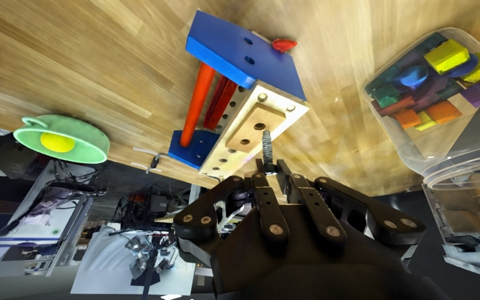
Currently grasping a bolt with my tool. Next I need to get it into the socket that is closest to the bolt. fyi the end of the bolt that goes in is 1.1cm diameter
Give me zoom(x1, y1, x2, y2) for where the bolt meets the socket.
zoom(220, 100, 320, 200)
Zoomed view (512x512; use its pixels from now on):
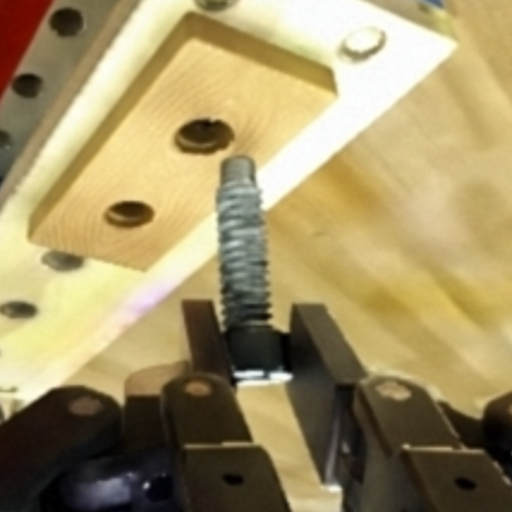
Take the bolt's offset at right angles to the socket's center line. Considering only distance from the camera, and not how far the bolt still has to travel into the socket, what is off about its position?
It is too far from the camera
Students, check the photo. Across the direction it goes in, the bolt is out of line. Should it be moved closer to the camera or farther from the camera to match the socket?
Closer
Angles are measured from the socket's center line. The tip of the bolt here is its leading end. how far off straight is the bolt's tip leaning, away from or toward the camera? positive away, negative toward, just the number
-14°
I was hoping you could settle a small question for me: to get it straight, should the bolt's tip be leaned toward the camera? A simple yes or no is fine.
No
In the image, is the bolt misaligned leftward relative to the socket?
No
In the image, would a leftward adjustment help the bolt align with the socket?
Yes
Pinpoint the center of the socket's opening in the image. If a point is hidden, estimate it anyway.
[203, 138]
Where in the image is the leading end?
[237, 161]
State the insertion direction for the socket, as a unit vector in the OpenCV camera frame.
[-0.01, -0.86, 0.51]
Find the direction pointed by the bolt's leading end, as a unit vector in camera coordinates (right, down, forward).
[-0.01, -0.96, 0.29]
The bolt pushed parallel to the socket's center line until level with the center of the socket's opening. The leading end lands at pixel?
[235, 145]
